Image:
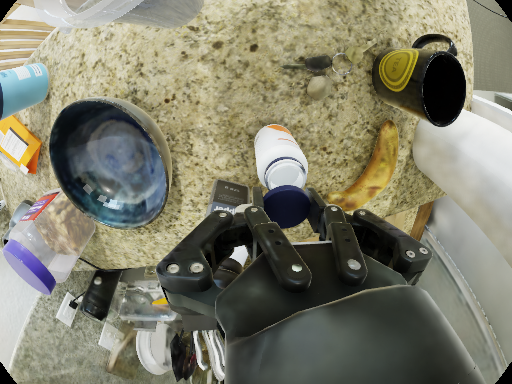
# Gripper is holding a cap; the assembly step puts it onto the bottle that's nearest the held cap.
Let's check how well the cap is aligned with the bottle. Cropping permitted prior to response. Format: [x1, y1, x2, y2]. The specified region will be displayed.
[230, 130, 330, 230]
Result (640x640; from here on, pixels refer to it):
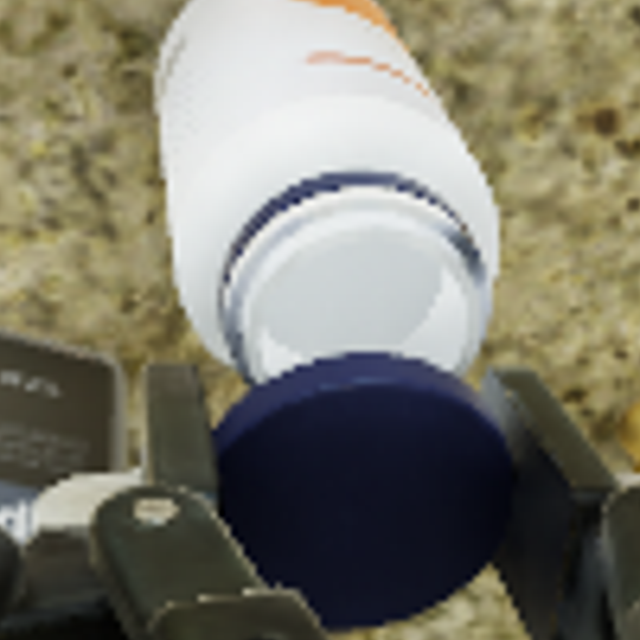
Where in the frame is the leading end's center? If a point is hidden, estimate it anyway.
[351, 484]
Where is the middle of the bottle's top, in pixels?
[365, 334]
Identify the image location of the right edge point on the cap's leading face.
[504, 441]
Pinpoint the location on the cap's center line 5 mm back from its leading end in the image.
[357, 511]
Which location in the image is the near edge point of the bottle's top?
[335, 230]
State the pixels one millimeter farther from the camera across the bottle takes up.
6.2
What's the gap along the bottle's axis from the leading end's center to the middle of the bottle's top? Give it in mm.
28 mm
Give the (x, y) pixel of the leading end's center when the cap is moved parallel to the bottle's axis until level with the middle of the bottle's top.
[319, 359]
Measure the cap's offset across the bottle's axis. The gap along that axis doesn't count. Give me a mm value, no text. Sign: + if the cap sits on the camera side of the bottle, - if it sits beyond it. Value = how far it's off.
-2
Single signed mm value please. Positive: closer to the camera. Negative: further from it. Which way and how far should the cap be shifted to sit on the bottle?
2
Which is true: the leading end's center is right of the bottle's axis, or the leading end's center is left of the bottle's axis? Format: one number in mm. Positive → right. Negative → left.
-7
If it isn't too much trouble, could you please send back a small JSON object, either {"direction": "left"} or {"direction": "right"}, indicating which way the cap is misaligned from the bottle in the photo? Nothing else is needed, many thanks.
{"direction": "left"}
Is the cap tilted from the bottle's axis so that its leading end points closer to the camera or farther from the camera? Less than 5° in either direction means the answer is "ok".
ok
